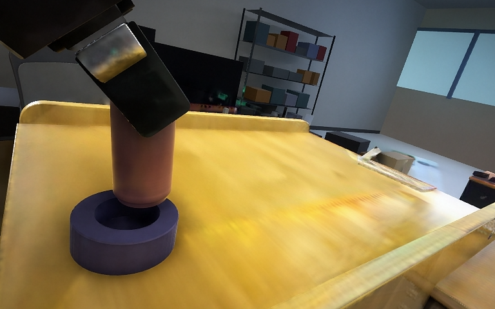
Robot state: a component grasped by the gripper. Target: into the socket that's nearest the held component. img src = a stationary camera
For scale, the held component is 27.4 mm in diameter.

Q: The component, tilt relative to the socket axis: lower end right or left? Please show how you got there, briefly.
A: Lower end at [143, 194]
20 mm back along its center line: [143, 158]
If it were straight, that would be at [146, 157]
The difference has a component of 3.1 px left
At about 2.22 px/mm, that's 3.1 / 2.22 = 1.4 mm
Its top leans asin(1.4 / 20) = 4° that way, so its lower end points right
Answer: Right
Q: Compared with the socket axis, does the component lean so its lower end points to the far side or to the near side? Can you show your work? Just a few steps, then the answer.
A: Lower end at [143, 194]
20 mm back along its center line: [143, 158]
If it were straight, that would be at [146, 157]
The difference has a component of 1.1 px to the near side
At about 0.79 px/mm, that's 1.1 / 0.79 = 1.4 mm
Its top leans asin(1.4 / 20) = 4° that way, so its lower end points to the far side
Answer: Far side
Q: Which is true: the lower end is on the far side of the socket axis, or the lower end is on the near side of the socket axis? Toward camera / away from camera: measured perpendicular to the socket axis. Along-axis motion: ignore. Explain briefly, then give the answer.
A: Lower end at [143, 194], socket at [128, 211]
Gap along the axis ≈ 4.2 mm
Pushed straight in, it lands at [142, 201]
Its miss has a component of 10.5 px to the far side
Scale that way ≈ 1.09 px/mm
Offset = 10.5 / 1.09 = 9.6 mm
Answer: Far side
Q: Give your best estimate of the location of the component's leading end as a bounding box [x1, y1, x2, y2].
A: [115, 181, 168, 208]
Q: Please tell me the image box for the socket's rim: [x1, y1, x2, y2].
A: [94, 196, 160, 230]
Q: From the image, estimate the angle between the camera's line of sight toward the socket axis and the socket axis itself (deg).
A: 57°
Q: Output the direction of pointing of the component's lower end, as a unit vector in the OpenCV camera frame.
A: [-0.17, 0.90, 0.40]
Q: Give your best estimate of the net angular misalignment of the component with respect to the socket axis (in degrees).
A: 6°
